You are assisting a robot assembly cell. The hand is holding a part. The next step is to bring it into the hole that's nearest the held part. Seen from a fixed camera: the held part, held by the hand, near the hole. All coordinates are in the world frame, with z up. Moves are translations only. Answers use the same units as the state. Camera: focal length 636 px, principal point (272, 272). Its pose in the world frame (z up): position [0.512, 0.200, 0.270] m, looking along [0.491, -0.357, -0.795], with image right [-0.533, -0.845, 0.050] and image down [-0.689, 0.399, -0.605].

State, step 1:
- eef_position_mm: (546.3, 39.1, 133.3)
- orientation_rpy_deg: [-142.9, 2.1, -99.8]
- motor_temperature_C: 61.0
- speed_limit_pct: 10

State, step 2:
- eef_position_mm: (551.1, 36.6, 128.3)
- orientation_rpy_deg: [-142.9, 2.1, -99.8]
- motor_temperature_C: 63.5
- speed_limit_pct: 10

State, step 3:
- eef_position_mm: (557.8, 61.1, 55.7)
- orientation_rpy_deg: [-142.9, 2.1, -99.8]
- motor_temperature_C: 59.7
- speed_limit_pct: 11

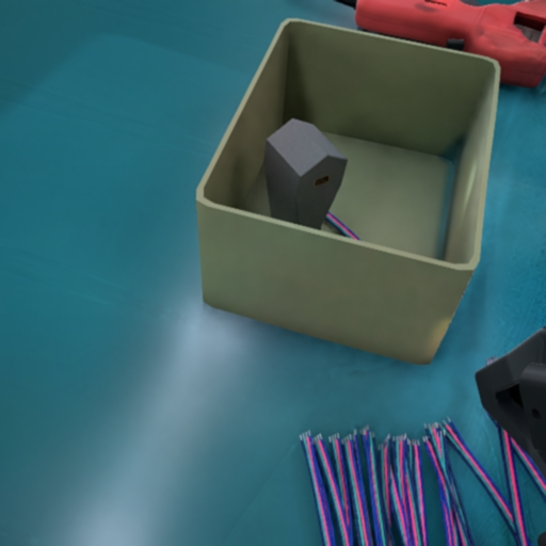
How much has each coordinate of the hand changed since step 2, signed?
(6.7, 24.5, -72.6)

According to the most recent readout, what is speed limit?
11%

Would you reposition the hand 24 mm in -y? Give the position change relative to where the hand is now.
(0.0, -24.0, 0.0)
